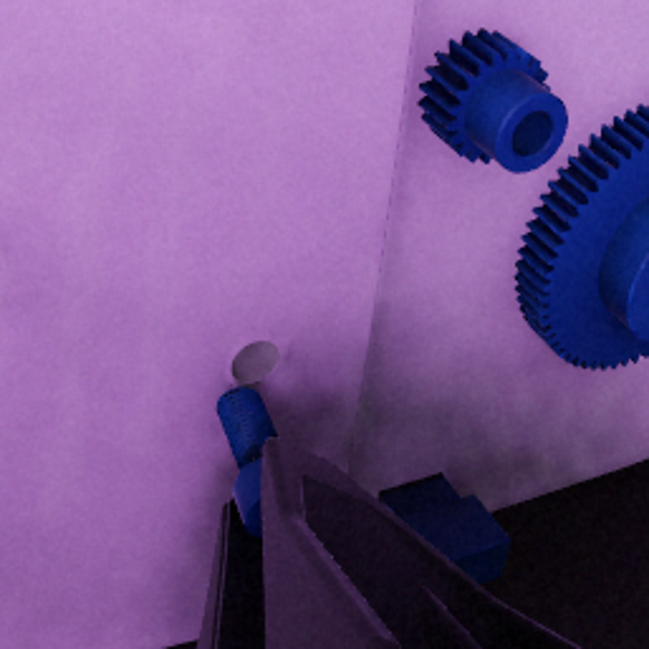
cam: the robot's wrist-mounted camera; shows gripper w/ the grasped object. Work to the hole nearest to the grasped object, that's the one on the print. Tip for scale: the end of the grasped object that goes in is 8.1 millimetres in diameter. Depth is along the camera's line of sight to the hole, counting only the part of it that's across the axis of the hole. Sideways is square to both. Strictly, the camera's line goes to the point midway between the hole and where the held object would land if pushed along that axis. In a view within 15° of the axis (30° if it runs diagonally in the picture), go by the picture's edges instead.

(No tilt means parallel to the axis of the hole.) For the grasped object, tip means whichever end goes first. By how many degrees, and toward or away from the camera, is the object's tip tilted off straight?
5 degrees, away from the camera.
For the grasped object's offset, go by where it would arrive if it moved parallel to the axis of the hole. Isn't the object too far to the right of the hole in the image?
No
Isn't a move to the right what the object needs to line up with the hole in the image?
Yes
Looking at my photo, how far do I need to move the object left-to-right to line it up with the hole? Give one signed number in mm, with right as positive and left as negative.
+6.3 mm
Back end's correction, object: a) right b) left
a
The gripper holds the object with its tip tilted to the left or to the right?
The tip is tilted to the right.
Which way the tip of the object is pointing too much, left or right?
It points too much to the right.
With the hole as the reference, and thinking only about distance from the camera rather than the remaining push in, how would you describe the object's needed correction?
Closer to the camera
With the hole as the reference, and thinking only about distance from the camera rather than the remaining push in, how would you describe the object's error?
Further from the camera than the target
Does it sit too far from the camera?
Yes.
